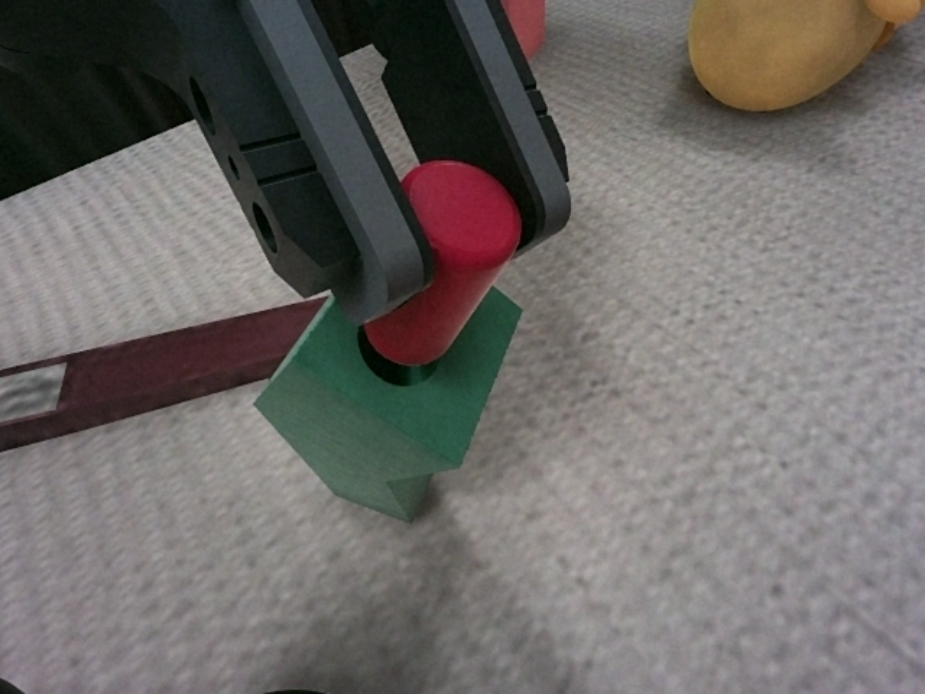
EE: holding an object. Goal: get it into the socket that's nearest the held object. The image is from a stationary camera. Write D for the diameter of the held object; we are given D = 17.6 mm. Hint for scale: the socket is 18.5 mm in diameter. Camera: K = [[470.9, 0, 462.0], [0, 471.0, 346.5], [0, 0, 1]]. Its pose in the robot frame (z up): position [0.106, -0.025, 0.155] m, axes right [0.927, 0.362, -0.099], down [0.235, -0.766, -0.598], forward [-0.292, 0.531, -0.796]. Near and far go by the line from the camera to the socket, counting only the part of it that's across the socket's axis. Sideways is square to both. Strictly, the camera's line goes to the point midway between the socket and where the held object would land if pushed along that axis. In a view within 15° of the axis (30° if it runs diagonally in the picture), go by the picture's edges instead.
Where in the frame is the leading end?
[408, 326]
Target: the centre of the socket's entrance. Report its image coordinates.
[401, 341]
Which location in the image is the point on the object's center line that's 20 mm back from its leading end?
[434, 268]
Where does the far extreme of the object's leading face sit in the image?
[438, 302]
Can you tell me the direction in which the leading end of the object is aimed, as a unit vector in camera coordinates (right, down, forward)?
[-0.31, 0.41, 0.86]
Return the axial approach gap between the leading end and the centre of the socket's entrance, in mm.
5
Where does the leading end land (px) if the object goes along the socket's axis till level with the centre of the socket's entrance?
[396, 334]
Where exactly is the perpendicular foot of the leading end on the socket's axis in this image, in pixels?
[412, 333]
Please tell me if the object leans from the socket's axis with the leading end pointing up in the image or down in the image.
Down
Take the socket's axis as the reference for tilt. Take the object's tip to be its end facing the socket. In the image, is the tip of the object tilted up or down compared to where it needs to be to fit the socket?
down
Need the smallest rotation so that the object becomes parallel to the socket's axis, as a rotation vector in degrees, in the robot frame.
[-1, 15, 1]
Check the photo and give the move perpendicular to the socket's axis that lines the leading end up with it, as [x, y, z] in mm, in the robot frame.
[1.2, -0.7, -1.0]
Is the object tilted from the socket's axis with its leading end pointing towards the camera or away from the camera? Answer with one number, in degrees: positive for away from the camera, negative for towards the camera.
7
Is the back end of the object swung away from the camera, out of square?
No
